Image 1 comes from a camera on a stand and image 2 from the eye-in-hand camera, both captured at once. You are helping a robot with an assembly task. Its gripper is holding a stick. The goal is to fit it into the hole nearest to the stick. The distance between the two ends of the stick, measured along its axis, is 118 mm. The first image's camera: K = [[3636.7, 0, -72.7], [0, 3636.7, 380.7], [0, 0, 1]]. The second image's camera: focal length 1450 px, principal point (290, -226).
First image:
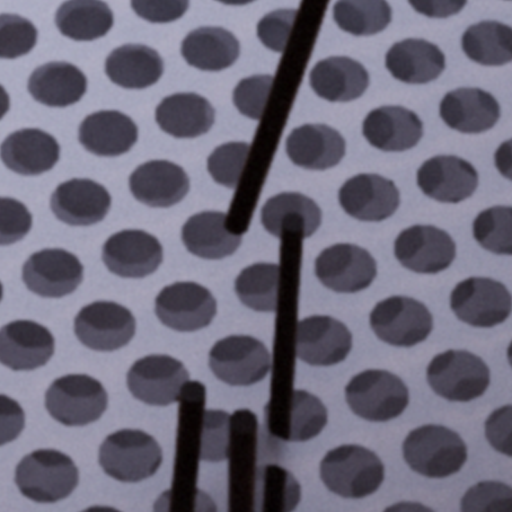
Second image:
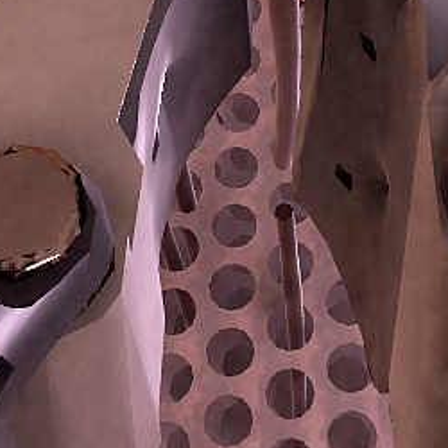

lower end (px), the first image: (235, 226)
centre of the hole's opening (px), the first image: (212, 435)
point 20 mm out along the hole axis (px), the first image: (217, 344)
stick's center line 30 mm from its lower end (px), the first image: (297, 50)
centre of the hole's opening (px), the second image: (290, 263)
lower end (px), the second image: (283, 160)
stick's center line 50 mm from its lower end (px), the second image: (276, 60)
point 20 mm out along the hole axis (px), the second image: (287, 215)
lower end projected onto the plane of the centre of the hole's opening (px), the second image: (290, 272)
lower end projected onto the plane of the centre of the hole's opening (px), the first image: (224, 432)
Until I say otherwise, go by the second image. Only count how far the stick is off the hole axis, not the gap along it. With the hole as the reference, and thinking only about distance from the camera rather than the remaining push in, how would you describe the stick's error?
Closer to the camera than the target
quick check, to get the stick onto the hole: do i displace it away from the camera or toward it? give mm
away from the camera, 1.6 mm
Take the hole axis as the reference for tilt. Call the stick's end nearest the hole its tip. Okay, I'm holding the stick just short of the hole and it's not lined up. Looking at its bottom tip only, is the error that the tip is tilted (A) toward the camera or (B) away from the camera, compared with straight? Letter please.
B
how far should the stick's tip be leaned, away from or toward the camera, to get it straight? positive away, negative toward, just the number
-11.8°
